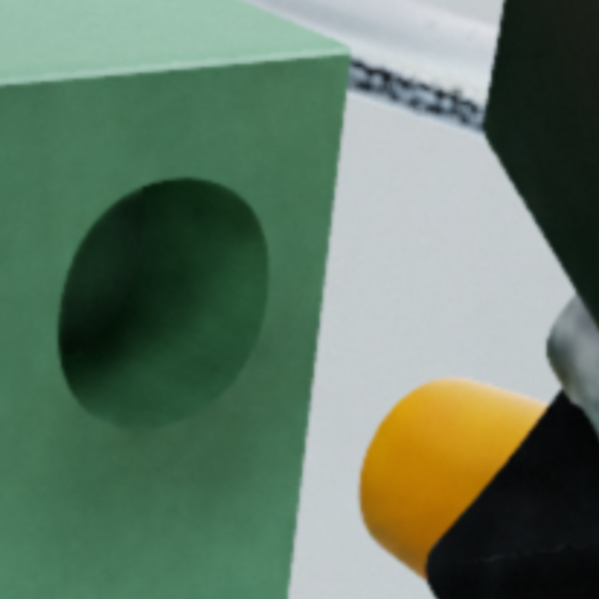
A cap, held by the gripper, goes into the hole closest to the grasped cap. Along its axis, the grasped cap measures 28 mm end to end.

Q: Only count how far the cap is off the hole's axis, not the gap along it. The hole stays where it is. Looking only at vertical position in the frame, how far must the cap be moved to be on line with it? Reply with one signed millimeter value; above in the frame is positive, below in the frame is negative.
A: +2.4 mm

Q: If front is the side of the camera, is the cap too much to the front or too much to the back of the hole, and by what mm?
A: Too much to the back, 5.5 mm.

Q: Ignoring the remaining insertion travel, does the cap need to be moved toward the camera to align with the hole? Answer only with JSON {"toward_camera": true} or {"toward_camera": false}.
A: {"toward_camera": true}

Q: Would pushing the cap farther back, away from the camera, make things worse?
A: Yes
